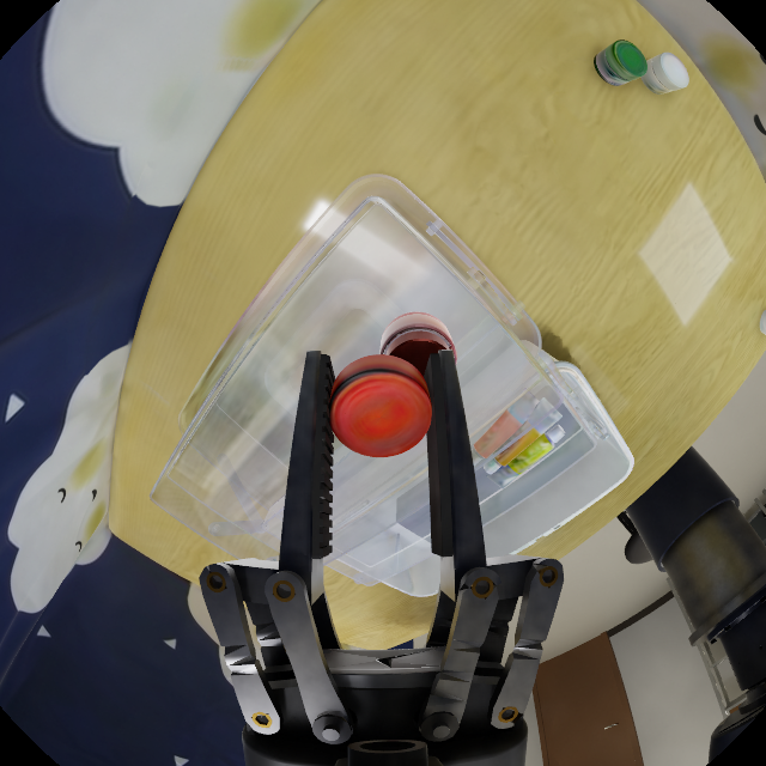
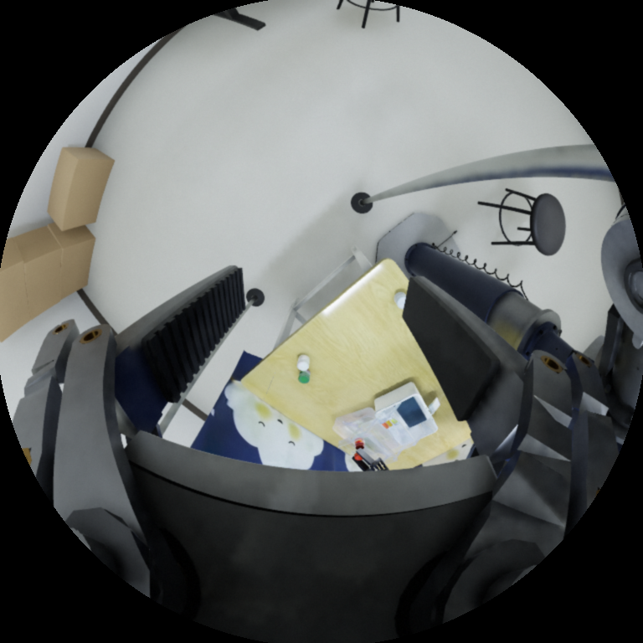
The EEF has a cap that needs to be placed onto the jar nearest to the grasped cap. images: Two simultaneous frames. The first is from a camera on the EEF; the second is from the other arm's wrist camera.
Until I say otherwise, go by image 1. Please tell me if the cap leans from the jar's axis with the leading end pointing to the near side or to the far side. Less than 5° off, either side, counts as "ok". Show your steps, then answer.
Leading end at (380, 399)
10 mm back along its center line: (380, 414)
If it were straight, that would be at (378, 414)
The difference has a component of 0.0 px to the far side
At about 2.64 px/mm, that's 0.0 / 2.64 = 0.0 mm
Its back end leans asin(0.0 / 10) = 0° that way
Answer: ok

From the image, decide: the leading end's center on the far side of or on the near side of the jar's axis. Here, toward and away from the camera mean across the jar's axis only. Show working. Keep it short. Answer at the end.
Image 1: leading end at (380, 399), jar at (419, 372)
Image 2: leading end at (359, 454), jar at (359, 447)
Let g be the gap along the axis, d the offset away from image 1's camera, and s the offset to the right in image 1
s ≈ -14.8 mm
In image 1 it looks 7.4 mm out along the axis: 0.43 g + 0.89 d + 0.11 s = 7.4
In image 2 it looks 23.3 mm out along the axis: 0.86 g + 0.16 d - 0.48 s = 23.3
Solving: g = 18.6 mm, d = 1.1 mm
Answer: Far side
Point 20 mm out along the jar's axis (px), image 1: (423, 397)
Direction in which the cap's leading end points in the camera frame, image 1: [-0.02, -0.45, 0.89]
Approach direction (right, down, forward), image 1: [0.04, -0.46, 0.89]
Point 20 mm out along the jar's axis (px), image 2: (360, 453)
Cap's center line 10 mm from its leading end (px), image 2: (359, 457)
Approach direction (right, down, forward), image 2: [0.04, -0.46, 0.89]
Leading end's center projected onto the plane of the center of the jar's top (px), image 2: (358, 450)
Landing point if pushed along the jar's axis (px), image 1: (382, 375)

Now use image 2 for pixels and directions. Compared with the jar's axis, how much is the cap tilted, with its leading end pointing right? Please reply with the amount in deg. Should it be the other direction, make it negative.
-1

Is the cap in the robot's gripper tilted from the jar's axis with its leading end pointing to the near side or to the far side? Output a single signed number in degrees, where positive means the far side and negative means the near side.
3
